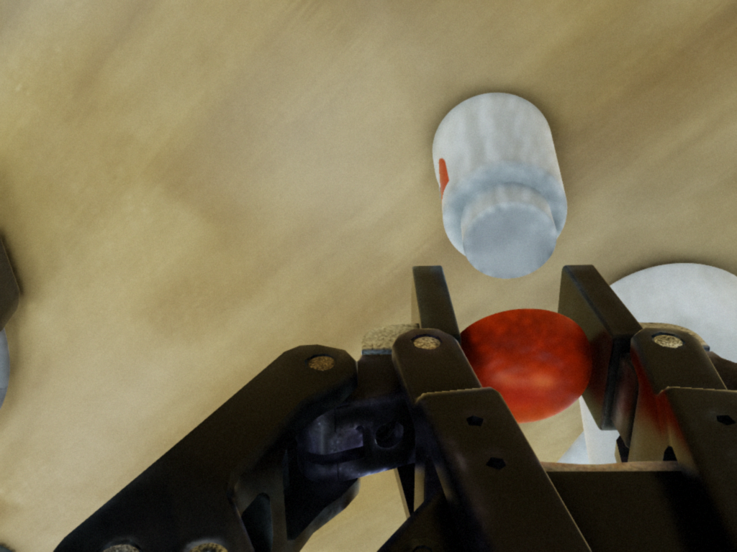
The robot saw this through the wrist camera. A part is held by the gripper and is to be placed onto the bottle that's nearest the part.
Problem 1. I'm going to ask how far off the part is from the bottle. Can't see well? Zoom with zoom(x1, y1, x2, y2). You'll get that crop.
zoom(360, 100, 670, 410)
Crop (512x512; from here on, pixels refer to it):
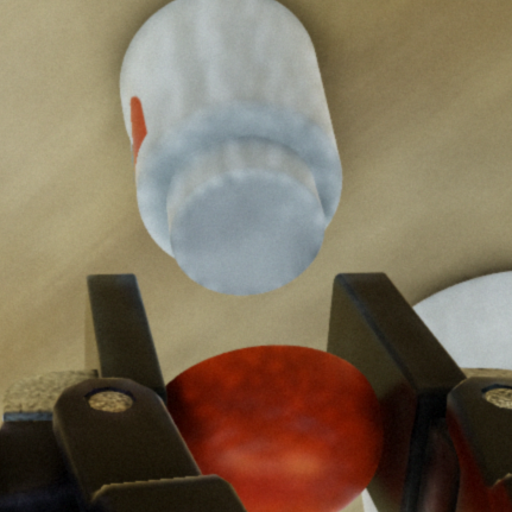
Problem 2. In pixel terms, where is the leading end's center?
[258, 419]
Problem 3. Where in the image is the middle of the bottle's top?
[247, 236]
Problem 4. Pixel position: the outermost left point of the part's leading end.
[145, 438]
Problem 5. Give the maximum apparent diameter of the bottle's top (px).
157 px
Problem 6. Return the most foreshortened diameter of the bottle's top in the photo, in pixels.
126 px
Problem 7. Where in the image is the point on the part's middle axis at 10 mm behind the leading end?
[271, 483]
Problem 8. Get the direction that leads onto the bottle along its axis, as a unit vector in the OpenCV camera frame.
[0.05, -0.60, 0.80]
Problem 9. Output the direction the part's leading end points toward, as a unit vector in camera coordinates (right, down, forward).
[-0.01, -0.71, 0.71]
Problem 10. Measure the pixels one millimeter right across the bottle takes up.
7.1
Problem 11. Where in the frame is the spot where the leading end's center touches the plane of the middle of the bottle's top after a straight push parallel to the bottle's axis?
[237, 293]
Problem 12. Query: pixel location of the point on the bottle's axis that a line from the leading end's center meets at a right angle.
[271, 360]
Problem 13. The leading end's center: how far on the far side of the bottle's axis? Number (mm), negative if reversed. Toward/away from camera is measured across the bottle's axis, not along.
+9.7
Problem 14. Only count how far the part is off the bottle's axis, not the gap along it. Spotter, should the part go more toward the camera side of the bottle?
Yes
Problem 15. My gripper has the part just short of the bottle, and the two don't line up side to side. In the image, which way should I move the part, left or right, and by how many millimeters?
Right, 2.8 mm
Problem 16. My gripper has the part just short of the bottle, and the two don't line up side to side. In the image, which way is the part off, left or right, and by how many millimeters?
Left, 2.8 mm
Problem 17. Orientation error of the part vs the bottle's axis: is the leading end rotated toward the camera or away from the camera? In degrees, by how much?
Toward, 9°
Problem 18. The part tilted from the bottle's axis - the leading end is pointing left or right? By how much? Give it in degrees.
Left, 1°
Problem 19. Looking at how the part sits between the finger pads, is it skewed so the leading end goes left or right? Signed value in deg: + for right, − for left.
0
